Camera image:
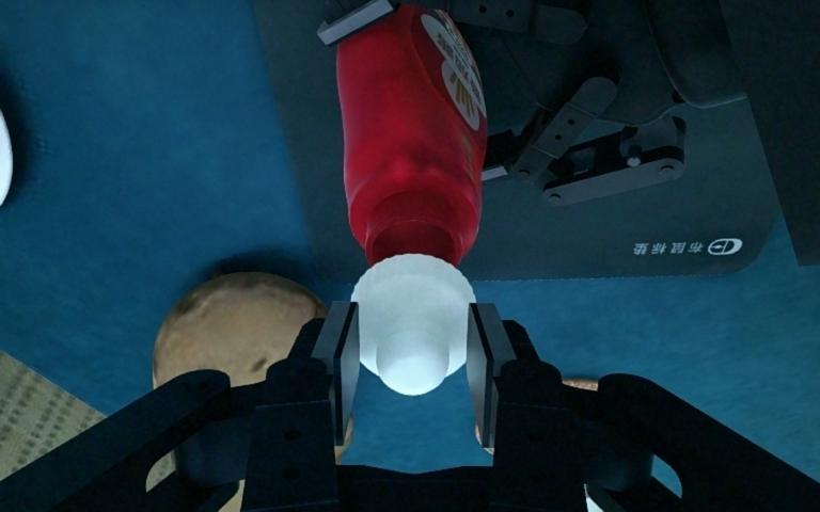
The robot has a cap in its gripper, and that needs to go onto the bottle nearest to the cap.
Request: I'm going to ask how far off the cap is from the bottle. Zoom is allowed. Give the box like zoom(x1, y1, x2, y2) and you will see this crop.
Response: zoom(220, 100, 580, 460)
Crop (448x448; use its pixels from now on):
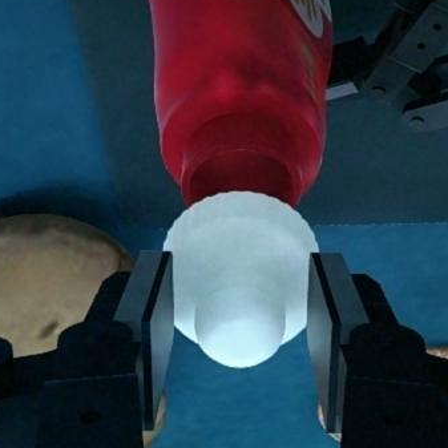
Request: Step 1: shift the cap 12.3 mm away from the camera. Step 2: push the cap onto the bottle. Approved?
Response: No. That move goes the wrong way. Tilt the cap's back end 17.9 degrees away from the camera, pivoting on its leading end. Shift the cap 12.3 mm towards the camera. Then slide it straight on.
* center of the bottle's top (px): [241, 190]
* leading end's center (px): [240, 260]
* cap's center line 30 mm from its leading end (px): [239, 336]
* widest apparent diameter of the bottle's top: 122 px
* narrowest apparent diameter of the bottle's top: 87 px
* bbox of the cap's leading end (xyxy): [162, 190, 319, 324]
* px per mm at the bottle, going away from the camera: 2.9
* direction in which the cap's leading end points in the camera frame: [0.01, -0.44, 0.90]
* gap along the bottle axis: 12.2 mm
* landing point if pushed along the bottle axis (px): [240, 224]
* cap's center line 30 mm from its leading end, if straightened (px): [239, 366]
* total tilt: 17.9 degrees
